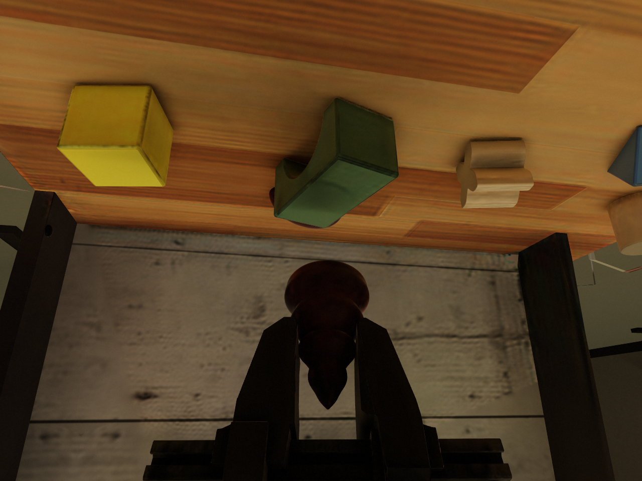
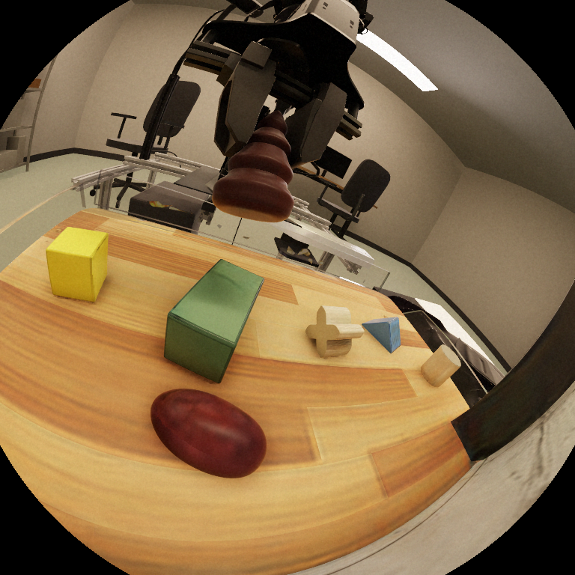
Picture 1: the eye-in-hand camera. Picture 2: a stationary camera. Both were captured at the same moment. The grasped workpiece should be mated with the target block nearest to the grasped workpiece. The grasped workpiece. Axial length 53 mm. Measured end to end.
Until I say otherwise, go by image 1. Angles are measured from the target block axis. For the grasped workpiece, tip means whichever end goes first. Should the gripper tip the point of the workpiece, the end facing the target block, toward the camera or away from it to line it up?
Toward the camera
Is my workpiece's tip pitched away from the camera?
Yes.
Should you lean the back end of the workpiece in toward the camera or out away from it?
away
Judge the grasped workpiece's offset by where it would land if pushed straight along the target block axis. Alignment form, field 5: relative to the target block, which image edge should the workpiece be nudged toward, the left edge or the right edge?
Right edge
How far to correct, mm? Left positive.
-2.2 mm
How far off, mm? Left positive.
2.2 mm
